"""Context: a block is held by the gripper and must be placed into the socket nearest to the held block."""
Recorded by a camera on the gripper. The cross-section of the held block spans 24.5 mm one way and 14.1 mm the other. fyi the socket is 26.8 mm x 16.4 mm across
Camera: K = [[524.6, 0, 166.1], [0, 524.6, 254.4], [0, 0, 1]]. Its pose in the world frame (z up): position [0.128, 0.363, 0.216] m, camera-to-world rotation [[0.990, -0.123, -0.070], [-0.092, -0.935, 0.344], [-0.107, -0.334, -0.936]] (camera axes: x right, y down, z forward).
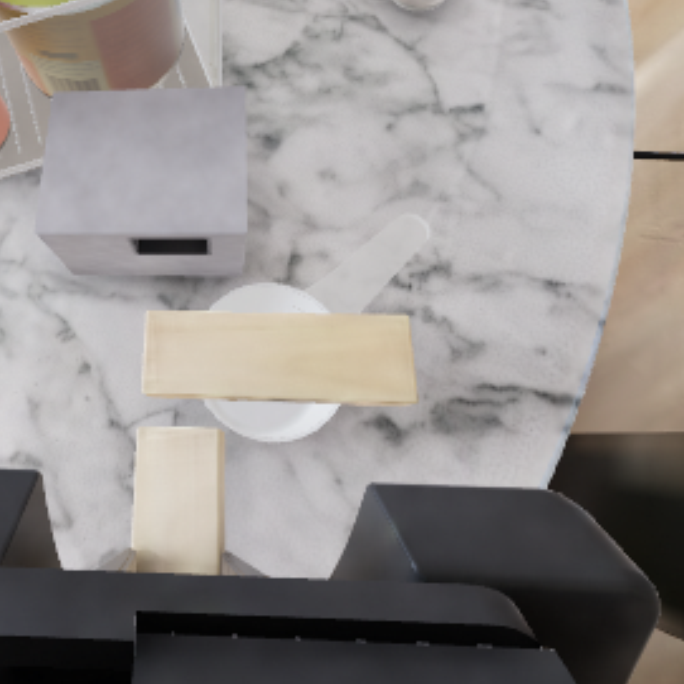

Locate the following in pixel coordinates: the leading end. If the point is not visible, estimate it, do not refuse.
(181, 428)

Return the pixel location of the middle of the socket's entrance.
(170, 246)

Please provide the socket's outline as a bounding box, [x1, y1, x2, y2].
[130, 238, 208, 254]

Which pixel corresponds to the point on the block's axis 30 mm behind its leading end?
(179, 540)

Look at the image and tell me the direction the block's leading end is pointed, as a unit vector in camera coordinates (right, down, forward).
[0.03, -0.93, 0.35]

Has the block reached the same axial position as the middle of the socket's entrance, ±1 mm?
No

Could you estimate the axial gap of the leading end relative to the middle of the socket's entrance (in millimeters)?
63.2 mm

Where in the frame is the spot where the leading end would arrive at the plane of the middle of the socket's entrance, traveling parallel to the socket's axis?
(187, 233)

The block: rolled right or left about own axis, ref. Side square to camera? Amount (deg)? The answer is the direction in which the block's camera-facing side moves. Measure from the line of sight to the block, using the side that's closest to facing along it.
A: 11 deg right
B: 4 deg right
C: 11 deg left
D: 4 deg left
C

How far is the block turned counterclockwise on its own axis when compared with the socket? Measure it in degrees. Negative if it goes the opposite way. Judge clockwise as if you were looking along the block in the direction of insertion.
6

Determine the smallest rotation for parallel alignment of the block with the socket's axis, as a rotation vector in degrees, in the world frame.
[1, 0, -1]

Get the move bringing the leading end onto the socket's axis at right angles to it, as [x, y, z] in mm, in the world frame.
[-7.0, 0.9, -13.1]

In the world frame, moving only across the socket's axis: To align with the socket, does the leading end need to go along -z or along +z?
-z

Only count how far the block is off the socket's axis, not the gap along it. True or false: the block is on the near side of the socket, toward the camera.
True

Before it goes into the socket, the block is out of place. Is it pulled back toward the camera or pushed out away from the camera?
Pulled back

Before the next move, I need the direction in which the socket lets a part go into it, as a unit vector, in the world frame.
[0.13, 0.99, 0.00]

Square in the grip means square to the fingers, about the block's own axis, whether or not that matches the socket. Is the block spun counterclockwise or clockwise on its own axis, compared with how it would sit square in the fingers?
Counterclockwise
